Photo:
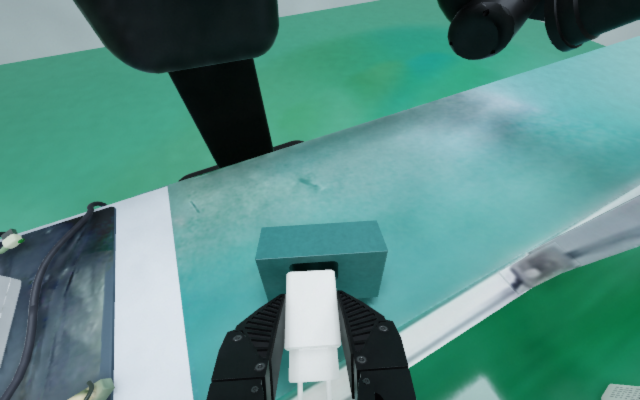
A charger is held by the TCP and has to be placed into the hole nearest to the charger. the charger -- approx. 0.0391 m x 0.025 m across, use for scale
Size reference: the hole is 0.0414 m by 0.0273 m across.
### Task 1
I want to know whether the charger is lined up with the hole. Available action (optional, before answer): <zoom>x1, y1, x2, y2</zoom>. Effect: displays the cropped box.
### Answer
<zoom>170, 170, 400, 400</zoom>
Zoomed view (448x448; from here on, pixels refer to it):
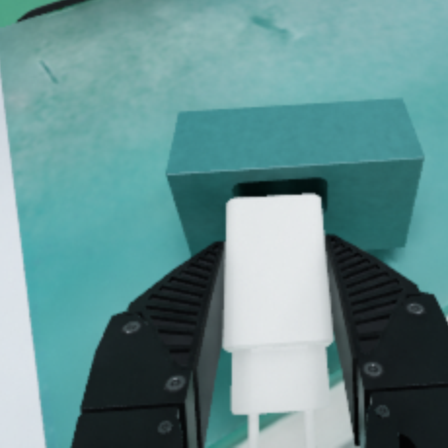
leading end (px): (274, 204)
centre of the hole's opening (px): (281, 199)
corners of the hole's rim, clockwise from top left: (231, 183), (328, 176), (327, 214), (237, 220)
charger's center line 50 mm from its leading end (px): (278, 341)
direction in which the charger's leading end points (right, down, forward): [-0.06, -0.81, 0.58]
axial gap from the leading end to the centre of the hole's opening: 4 mm
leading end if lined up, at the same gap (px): (281, 208)
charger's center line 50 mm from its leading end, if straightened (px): (277, 329)
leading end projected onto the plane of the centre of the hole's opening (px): (274, 195)
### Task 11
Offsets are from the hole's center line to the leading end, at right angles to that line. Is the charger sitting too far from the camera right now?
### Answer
No
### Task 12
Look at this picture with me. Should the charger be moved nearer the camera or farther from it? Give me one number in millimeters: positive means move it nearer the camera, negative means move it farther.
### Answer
-3 mm
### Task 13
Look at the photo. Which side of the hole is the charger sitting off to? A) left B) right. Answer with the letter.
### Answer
A
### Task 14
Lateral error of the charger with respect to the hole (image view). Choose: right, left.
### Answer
Left
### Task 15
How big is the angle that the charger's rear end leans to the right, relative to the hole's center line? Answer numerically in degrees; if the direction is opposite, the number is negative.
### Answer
0
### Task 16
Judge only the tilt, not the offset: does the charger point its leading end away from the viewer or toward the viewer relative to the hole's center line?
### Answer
toward
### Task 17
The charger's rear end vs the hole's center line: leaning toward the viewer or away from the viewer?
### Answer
away
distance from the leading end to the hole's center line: 4 mm
